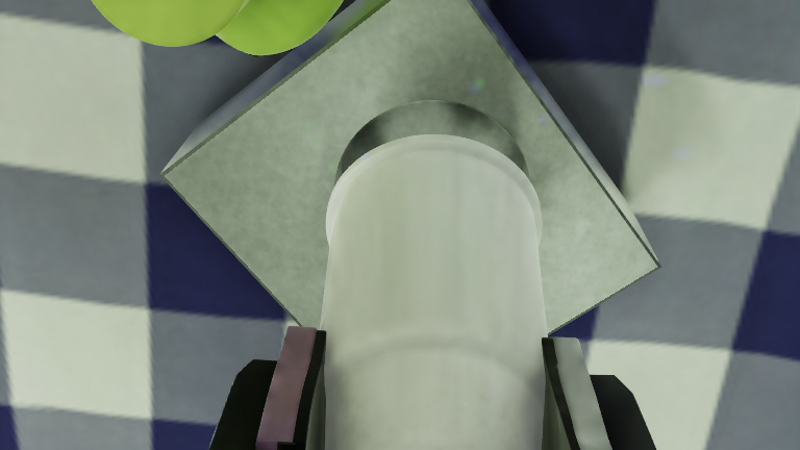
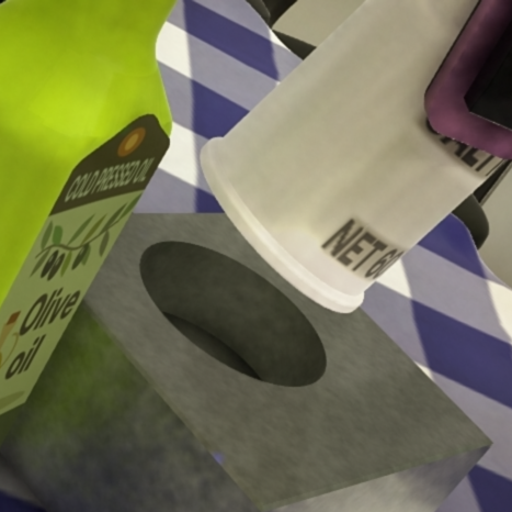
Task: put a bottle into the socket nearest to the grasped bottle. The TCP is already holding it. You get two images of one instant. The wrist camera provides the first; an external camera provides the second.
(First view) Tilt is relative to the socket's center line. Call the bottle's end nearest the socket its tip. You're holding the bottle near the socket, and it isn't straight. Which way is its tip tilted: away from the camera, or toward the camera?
toward
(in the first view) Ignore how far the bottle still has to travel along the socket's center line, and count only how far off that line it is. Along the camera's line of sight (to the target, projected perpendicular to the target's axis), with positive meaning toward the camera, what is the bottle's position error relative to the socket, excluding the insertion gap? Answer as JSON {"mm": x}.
{"mm": 2}
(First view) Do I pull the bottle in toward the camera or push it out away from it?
Push it out away from the camera, 2 mm.
